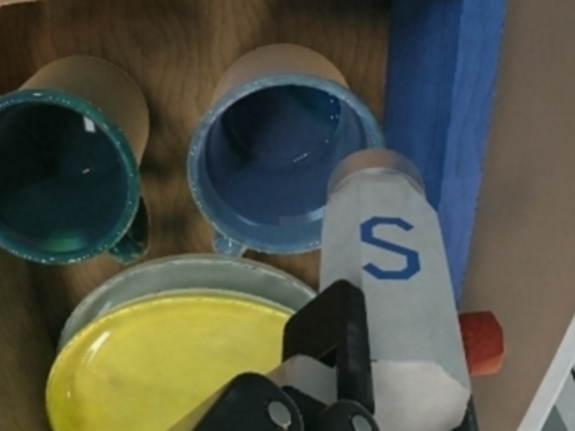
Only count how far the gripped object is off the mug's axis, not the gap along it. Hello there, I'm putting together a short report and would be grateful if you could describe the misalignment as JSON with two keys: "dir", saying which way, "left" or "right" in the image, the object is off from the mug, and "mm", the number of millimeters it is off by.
{"dir": "right", "mm": 29}

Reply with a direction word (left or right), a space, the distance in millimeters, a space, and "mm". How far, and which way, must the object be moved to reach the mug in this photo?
left 29 mm

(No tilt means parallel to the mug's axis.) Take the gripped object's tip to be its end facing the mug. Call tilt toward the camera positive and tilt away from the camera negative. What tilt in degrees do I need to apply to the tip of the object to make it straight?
-3.0°

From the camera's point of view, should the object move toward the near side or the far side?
Toward the far side.

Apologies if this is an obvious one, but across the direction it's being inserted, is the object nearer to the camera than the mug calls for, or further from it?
nearer

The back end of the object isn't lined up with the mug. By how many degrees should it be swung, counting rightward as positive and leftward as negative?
+8.2°

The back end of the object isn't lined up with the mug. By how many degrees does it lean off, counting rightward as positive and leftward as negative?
-8.2°
